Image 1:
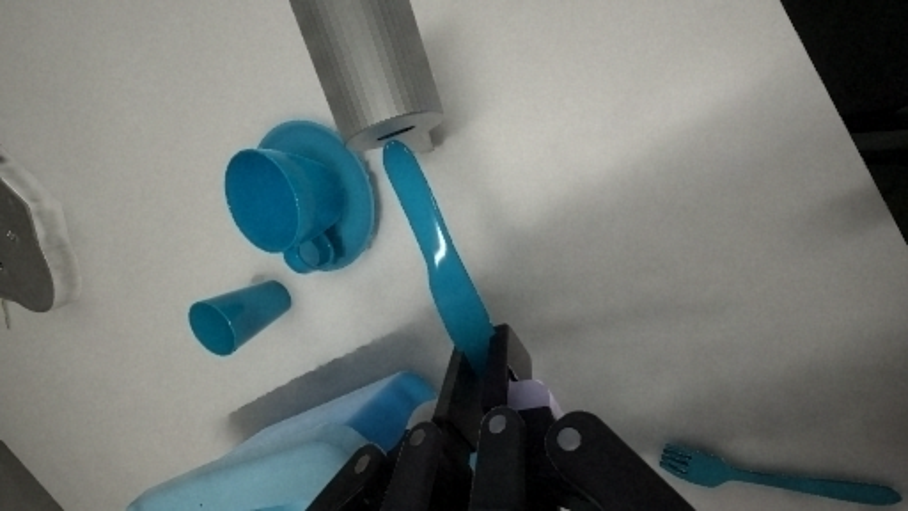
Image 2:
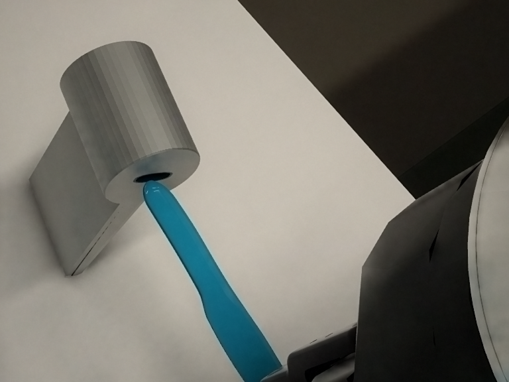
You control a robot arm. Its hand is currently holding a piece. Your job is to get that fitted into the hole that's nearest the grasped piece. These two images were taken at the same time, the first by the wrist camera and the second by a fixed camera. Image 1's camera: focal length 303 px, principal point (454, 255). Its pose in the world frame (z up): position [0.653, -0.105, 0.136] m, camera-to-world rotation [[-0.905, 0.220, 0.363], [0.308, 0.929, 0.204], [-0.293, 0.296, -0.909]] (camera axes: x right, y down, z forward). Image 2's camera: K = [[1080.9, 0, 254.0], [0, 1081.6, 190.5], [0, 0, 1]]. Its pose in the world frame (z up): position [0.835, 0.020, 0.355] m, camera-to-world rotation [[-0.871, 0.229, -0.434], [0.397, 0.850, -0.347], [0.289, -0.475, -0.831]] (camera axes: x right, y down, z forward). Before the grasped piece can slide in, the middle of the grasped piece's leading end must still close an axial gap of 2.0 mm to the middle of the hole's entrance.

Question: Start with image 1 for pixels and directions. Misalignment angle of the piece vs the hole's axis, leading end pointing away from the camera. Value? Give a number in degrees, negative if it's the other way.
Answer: 6

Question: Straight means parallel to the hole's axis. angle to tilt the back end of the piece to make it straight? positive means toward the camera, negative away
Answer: -6°

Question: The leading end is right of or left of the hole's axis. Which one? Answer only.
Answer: Left

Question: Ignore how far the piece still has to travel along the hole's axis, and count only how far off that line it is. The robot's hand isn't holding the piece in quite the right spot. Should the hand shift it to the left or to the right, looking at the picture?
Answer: It should shift it to the right.

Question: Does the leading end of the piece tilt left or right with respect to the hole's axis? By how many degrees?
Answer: 5° left

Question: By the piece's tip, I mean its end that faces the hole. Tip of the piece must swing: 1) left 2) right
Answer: 2

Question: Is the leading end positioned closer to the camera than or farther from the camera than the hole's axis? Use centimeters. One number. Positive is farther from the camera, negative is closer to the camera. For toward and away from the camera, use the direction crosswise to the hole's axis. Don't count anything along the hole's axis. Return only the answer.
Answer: 0.0
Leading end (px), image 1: (390, 141)
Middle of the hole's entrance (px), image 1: (395, 133)
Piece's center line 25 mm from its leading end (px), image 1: (419, 208)
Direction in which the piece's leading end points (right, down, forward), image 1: [-0.40, -0.91, -0.11]
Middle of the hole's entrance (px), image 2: (153, 177)
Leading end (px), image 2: (149, 182)
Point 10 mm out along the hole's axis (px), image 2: (163, 201)
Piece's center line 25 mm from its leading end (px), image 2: (184, 240)
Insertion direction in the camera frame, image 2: [-0.40, -0.85, 0.35]
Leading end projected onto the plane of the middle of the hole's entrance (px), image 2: (147, 177)
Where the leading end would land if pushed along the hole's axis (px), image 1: (388, 135)
